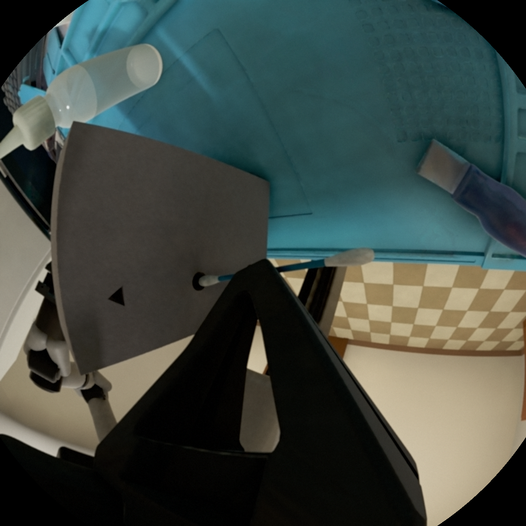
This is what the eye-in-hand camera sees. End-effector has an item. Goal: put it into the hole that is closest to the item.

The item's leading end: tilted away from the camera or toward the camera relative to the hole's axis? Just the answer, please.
away
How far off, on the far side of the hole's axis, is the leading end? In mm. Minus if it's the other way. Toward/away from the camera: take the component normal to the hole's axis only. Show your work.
Leading end at (200, 281), hole at (199, 281)
Gap along the axis ≈ 0.3 mm
Pushed straight in, it lands at (200, 281)
Its miss has a component of 0.3 px away from the camera
Scale that way ≈ 1.54 px/mm
Offset = 0.3 / 1.54 = 0.2 mm
So: 0.2
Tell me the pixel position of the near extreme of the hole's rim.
(192, 279)
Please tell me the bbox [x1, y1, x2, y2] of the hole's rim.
[192, 271, 206, 290]
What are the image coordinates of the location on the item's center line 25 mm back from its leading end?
(237, 276)
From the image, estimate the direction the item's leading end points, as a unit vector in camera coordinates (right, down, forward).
[-0.78, 0.15, 0.61]
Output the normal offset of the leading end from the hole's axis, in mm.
0.2
